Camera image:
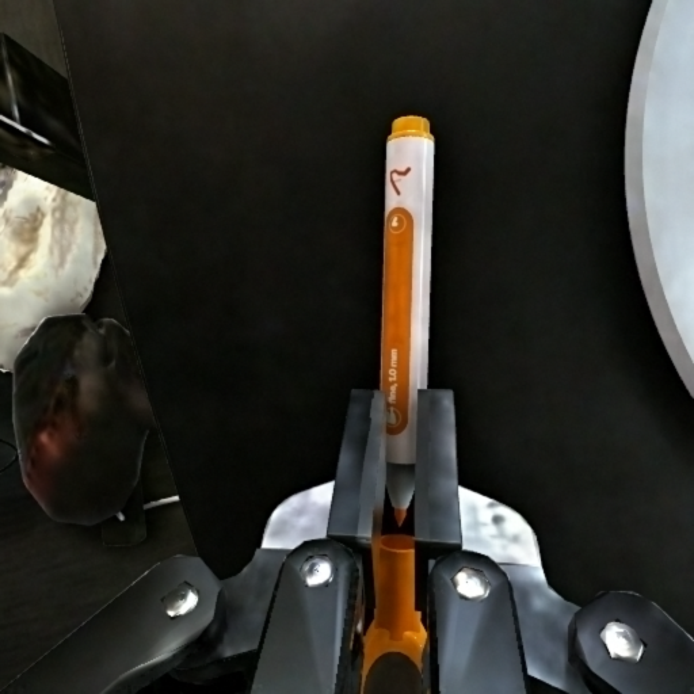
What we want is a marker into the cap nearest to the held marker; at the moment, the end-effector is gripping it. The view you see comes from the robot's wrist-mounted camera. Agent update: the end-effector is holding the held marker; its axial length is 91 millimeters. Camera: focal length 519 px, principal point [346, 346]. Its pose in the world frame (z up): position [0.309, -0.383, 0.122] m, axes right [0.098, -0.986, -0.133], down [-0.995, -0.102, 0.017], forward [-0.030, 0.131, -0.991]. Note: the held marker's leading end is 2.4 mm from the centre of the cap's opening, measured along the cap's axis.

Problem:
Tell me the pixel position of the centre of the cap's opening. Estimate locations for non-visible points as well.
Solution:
[399, 542]

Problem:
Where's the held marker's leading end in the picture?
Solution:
[399, 527]

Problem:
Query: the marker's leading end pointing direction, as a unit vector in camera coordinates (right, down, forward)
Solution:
[-0.02, 1.00, 0.04]

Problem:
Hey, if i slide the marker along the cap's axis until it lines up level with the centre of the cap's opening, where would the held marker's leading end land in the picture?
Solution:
[399, 538]

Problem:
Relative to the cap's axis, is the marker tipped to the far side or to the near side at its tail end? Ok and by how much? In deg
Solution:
Near side, 1°

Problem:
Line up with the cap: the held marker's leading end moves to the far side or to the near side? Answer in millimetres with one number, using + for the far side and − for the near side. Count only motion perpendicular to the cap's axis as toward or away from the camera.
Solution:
-2.3

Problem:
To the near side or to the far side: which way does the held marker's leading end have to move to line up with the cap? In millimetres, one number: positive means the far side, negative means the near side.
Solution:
-2.3

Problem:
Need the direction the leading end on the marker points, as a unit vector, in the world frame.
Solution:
[-1.00, -0.07, -0.02]

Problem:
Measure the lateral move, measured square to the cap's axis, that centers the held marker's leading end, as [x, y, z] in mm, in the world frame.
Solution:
[0.0, 0.0, 2.3]
